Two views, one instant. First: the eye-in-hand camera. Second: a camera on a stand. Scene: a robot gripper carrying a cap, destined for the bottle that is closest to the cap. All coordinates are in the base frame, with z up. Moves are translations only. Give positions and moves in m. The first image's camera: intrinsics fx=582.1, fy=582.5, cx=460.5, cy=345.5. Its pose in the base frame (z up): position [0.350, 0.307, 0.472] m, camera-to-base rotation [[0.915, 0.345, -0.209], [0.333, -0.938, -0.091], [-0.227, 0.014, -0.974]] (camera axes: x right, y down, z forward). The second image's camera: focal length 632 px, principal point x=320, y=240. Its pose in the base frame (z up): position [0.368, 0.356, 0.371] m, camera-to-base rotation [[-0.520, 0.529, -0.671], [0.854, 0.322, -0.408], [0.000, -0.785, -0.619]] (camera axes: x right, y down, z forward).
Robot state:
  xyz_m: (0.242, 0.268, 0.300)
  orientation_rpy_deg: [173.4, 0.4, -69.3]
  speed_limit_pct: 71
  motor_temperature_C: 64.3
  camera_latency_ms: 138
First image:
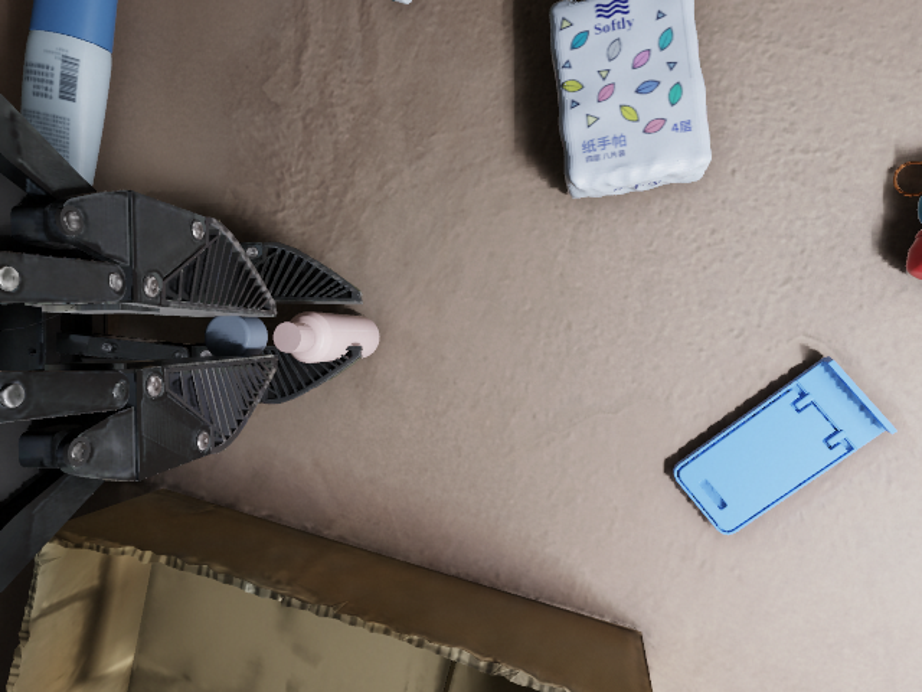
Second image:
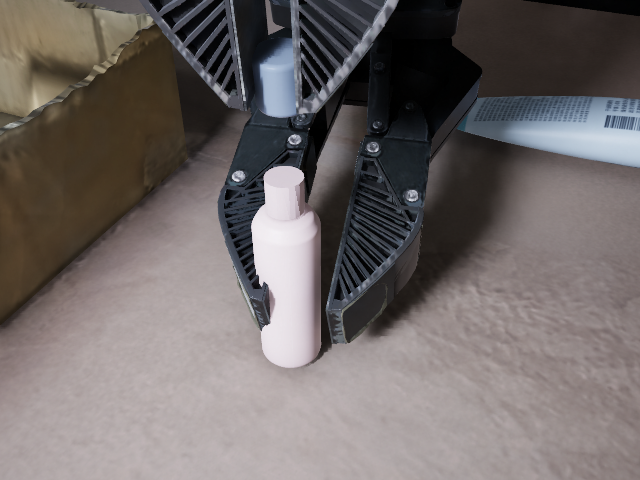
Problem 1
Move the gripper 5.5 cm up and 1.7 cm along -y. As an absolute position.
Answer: (0.242, 0.251, 0.355)
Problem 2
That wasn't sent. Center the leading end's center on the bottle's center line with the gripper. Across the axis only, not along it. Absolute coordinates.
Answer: (0.244, 0.269, 0.300)
